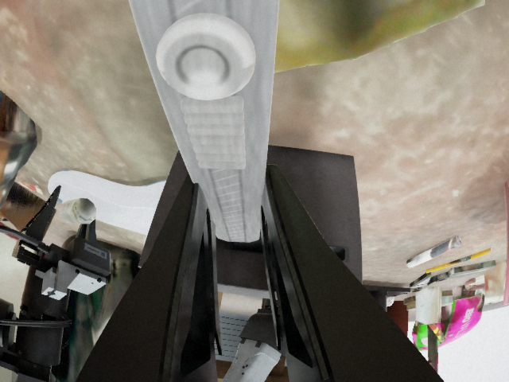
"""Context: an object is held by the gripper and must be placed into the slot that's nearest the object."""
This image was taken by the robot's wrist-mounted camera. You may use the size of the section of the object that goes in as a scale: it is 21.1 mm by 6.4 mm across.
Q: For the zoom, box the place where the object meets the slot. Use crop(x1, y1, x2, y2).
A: crop(170, 150, 310, 290)
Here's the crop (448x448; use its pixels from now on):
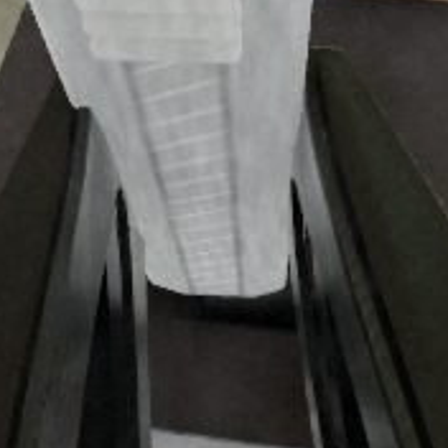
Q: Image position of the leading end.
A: (219, 278)
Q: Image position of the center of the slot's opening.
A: (257, 304)
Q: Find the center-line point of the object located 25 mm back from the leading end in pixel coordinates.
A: (210, 222)
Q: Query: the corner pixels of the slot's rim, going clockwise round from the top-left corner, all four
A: (193, 274), (327, 291), (322, 334), (185, 315)
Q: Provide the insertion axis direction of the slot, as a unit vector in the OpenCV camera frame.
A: [0.00, 0.52, 0.85]
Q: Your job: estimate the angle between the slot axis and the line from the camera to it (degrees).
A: 19
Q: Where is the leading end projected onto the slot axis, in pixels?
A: (256, 298)
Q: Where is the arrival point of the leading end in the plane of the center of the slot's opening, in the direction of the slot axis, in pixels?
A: (220, 284)
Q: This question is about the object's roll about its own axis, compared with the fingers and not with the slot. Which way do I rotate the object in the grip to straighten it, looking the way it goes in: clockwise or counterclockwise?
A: counterclockwise
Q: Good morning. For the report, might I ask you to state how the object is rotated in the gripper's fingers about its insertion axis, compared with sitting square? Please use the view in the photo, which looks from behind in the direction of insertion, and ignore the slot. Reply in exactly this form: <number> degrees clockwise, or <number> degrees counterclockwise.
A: 8 degrees clockwise
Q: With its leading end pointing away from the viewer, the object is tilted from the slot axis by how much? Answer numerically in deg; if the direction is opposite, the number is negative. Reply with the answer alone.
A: 4
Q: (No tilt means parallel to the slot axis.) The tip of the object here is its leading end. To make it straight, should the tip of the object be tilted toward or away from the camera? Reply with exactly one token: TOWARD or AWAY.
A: TOWARD
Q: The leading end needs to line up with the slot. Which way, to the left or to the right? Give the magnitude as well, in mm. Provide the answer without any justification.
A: 6 mm right
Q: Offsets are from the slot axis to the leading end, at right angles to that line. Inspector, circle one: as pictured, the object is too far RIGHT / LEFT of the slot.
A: Left
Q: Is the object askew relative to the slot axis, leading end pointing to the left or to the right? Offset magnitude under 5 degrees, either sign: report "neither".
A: neither
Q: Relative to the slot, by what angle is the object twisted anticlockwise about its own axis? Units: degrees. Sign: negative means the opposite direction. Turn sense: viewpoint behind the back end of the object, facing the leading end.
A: 6
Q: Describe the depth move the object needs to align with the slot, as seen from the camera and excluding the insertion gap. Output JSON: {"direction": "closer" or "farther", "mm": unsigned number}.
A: {"direction": "closer", "mm": 4}
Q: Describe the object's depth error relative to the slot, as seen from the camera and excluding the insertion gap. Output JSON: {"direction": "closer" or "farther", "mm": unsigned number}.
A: {"direction": "farther", "mm": 4}
